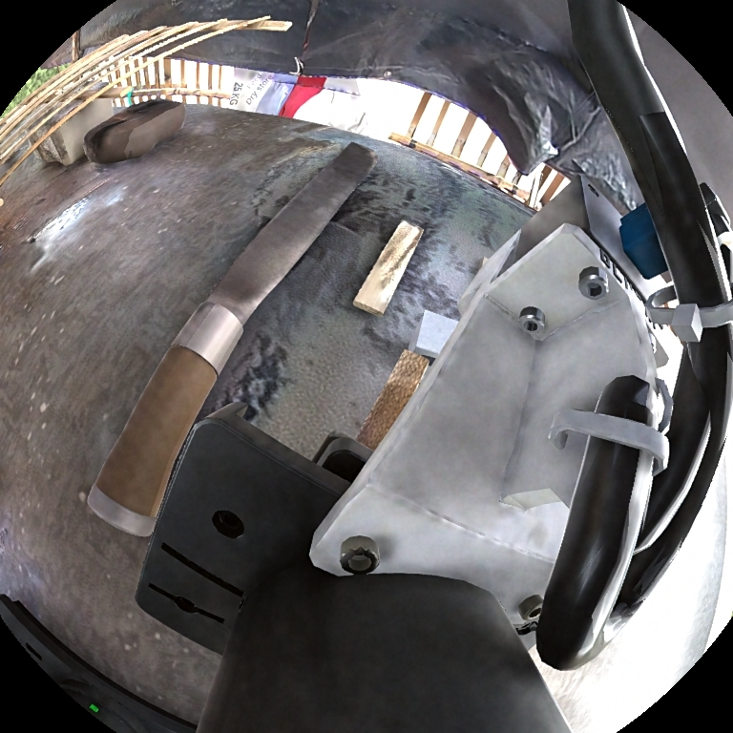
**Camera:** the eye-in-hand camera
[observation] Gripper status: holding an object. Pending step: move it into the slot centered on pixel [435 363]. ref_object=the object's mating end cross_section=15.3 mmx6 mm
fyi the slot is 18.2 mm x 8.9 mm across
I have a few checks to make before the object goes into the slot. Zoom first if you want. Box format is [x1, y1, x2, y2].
[340, 300, 480, 440]
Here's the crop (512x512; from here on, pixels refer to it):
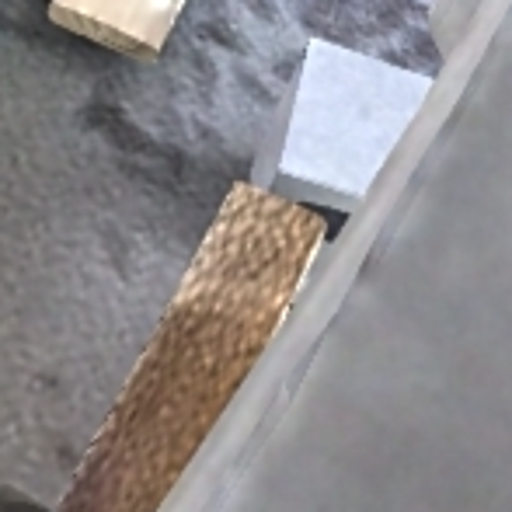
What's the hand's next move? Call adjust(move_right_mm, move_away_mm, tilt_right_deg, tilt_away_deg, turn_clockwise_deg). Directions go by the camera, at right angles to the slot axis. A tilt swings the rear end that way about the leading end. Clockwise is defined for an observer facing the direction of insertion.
adjust(11.6, 10.1, 12, -6, 10)
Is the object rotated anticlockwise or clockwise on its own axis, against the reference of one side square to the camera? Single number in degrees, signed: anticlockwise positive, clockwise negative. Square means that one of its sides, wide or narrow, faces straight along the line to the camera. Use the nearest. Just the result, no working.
8
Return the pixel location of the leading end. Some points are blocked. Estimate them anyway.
x=280, y=206
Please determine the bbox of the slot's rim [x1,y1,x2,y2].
[292, 205, 408, 258]
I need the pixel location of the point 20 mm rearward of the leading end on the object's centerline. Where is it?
x=223, y=319
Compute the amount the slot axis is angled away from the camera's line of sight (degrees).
58
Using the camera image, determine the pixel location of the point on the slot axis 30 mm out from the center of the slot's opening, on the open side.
x=315, y=401
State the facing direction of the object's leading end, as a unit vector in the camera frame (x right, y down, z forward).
[0.47, -0.82, 0.32]
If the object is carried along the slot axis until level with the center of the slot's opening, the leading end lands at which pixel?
x=286, y=181
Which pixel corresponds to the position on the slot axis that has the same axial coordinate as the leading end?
x=346, y=256
